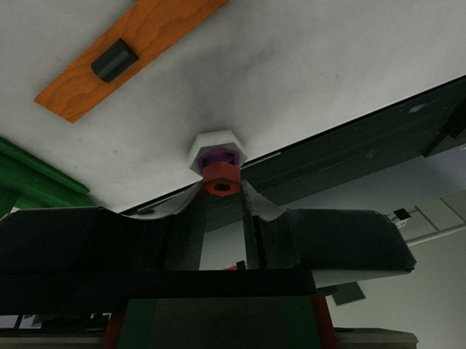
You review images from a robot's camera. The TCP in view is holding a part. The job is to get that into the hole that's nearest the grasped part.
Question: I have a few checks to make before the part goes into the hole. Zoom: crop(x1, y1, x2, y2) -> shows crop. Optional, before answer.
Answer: crop(160, 110, 260, 210)
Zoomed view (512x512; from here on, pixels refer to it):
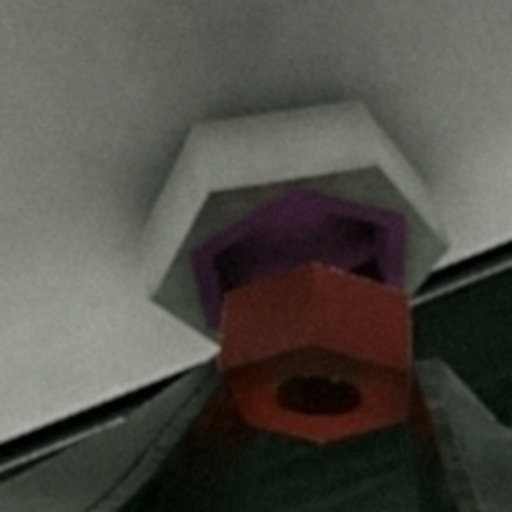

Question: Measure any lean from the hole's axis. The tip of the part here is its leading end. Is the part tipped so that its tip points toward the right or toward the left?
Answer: Its tip points toward the right.

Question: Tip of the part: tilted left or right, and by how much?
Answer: Right by 14°

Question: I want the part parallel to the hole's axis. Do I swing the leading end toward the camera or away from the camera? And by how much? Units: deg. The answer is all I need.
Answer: 4 degrees away

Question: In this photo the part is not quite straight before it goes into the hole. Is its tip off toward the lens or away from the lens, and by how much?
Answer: Toward the lens, 4°

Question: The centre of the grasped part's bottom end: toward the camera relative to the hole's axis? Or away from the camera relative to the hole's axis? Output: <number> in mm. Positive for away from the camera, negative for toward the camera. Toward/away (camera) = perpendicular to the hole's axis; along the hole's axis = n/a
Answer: -0.5

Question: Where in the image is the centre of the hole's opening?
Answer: [303, 274]

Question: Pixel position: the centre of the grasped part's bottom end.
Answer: [319, 320]

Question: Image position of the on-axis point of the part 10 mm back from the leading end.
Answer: [317, 375]

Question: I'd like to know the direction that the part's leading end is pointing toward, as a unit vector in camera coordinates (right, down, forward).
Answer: [0.00, -0.85, 0.52]

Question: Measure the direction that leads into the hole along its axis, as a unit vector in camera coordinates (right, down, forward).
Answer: [-0.23, -0.78, 0.58]

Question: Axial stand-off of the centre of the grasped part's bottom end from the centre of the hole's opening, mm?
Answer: 10.6 mm

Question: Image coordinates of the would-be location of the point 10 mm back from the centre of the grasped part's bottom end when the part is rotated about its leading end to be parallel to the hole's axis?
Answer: [332, 370]

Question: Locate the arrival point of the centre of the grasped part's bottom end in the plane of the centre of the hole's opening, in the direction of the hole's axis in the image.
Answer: [307, 271]
